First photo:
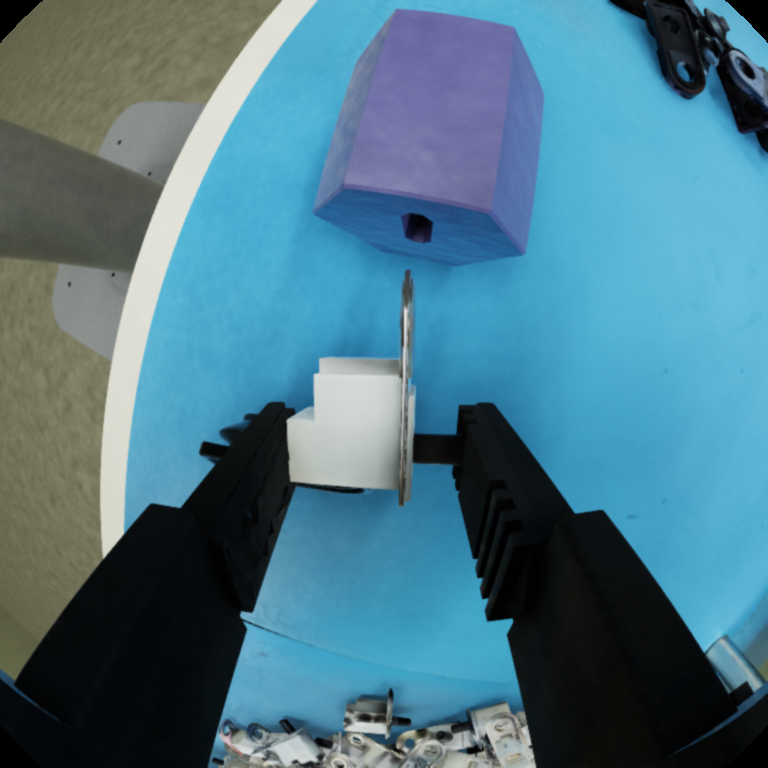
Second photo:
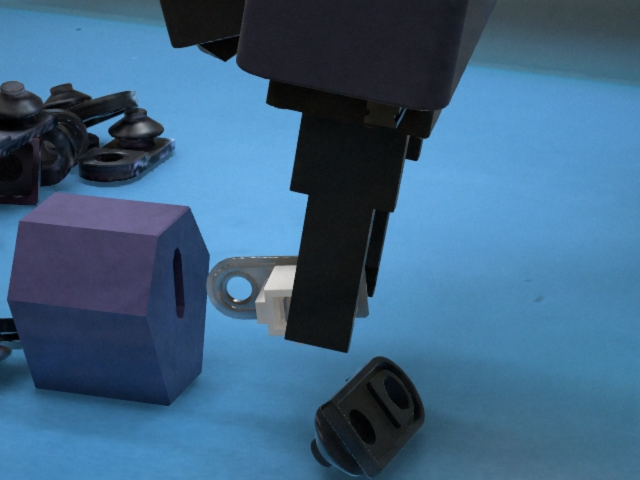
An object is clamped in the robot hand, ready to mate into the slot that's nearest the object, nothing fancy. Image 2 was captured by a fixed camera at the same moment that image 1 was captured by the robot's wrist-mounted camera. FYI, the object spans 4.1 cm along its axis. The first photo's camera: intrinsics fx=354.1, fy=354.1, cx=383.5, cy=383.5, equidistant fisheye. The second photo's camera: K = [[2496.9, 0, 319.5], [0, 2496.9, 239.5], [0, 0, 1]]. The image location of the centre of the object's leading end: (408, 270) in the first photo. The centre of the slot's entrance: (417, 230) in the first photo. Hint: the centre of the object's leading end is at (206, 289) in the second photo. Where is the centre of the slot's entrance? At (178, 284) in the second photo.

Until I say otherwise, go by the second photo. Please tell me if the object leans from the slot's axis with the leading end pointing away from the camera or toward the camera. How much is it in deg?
toward, 9°

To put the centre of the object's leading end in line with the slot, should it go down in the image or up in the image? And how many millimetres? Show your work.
Leading end at (206, 289), slot at (178, 284)
Gap along the axis ≈ 7.8 mm
Pushed straight in, it lands at (178, 285)
Its miss has a component of 1.0 px down in the image
Scale that way ≈ 3.95 px/mm
Offset = 1.0 / 3.95 = 0.3 mm
Answer: up, 0.3 mm

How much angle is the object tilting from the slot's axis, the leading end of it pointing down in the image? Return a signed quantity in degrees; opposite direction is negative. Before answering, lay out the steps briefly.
Leading end at (206, 289)
30 mm back along its center line: (323, 286)
If it were straight, that would be at (317, 301)
The difference has a component of 15.7 px up in the image
At about 4.02 px/mm, that's 15.7 / 4.02 = 3.9 mm
Its back end leans asin(3.9 / 30) = 7° that way, so its leading end points down in the image
Answer: 7

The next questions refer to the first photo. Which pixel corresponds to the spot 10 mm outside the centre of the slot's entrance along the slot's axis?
(406, 282)

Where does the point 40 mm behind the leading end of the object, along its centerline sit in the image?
(403, 485)

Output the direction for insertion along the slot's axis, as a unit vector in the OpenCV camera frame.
[0.20, -0.96, -0.19]

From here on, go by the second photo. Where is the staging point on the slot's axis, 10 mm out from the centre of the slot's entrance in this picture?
(215, 288)

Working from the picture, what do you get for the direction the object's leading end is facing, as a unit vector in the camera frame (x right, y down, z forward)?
[-0.98, 0.02, 0.20]

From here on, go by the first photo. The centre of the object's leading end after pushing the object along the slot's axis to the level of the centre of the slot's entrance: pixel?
(417, 230)
